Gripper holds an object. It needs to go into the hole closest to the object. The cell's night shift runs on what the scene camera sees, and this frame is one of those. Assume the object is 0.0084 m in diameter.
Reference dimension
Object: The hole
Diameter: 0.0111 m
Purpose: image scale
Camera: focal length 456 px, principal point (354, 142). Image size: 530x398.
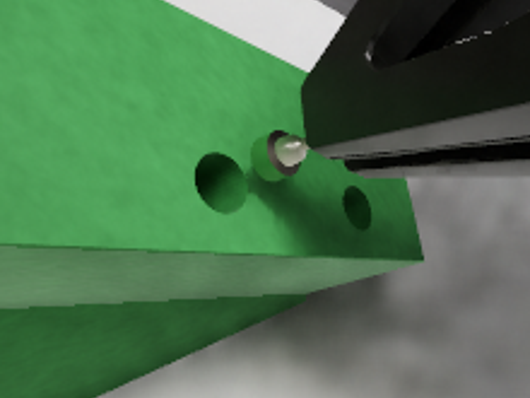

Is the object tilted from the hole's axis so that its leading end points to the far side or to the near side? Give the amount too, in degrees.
far side, 1°
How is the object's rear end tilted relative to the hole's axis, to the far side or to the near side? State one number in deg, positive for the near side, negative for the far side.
1
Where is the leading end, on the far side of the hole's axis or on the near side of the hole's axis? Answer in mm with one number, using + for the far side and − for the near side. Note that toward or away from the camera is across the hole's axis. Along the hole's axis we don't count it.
7.2
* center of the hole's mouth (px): (222, 182)
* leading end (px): (268, 159)
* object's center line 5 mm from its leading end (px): (288, 150)
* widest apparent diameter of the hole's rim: 64 px
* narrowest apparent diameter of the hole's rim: 49 px
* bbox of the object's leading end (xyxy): [250, 137, 285, 181]
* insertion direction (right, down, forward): [-0.78, 0.36, 0.51]
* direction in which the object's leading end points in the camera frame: [-0.79, 0.31, 0.52]
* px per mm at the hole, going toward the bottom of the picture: 5.8
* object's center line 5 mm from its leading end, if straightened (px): (288, 149)
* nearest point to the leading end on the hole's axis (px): (242, 172)
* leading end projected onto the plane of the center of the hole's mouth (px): (248, 169)
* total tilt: 3°
